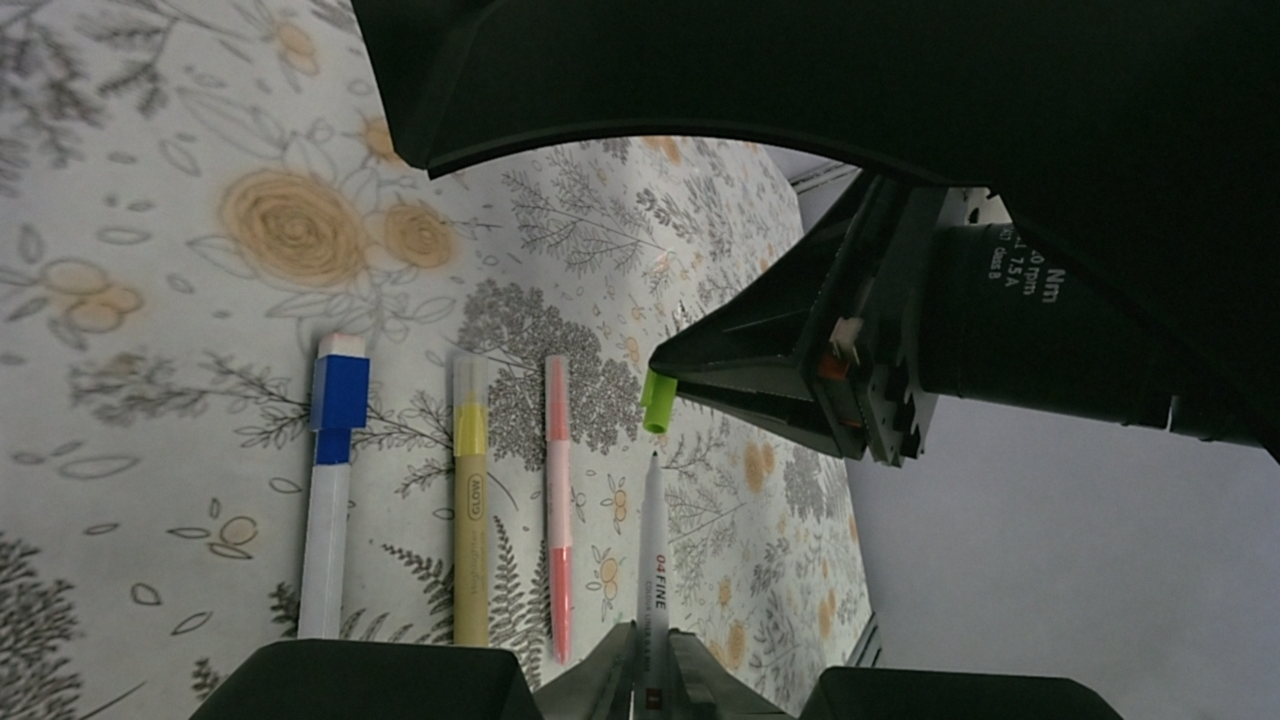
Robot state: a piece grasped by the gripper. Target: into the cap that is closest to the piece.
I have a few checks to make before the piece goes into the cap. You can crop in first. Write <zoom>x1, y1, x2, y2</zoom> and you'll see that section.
<zoom>590, 390, 740, 540</zoom>
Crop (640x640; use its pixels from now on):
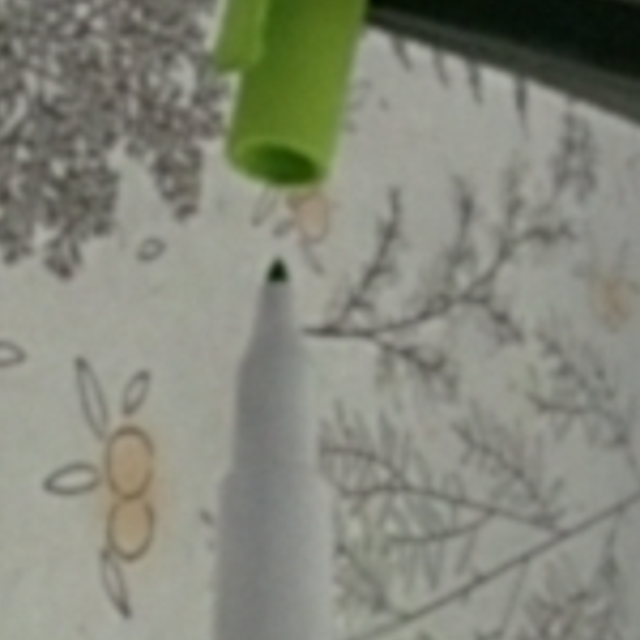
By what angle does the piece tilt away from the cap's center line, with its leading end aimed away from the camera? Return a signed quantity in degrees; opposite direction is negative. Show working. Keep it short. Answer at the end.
If it were straight, the piece would be seen about 67° from end-on
It's seen about 57° from end-on
Its tail end leans 67 - 57 = 10° nearer to the camera, so its leading end points further from the camera
=> 10
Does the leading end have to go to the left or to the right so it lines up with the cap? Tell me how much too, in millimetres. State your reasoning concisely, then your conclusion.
Leading end at x=278, y=258, cap at x=277, y=163
Gap along the axis ≈ 11.2 mm
Pushed straight in, it lands at x=299, y=155
Its miss has a component of 19.9 px to the right
Scale that way ≈ 9.97 px/mm
Offset = 19.9 / 9.97 = 2.0 mm
=> left, 2.0 mm
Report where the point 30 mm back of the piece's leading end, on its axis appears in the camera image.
x=273, y=560
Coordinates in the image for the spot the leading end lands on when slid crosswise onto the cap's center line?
x=255, y=265
